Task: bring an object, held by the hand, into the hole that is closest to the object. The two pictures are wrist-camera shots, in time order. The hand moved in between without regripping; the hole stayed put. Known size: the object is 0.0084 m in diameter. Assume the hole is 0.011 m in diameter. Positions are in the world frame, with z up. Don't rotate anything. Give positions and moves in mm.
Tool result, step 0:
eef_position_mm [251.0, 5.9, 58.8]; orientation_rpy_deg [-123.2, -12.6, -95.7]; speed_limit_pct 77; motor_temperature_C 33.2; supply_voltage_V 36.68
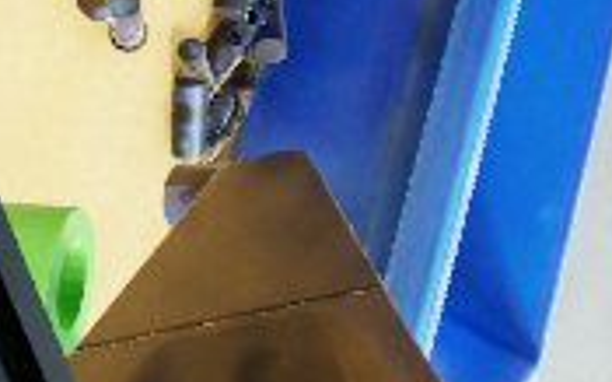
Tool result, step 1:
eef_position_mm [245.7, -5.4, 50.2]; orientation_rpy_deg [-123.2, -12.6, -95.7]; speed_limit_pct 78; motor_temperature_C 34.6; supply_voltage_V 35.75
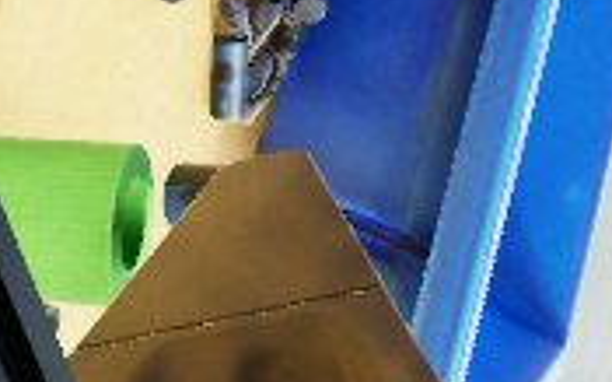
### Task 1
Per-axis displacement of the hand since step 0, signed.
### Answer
[-5.3, -11.3, -8.6]
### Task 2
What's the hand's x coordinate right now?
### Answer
245.7 mm
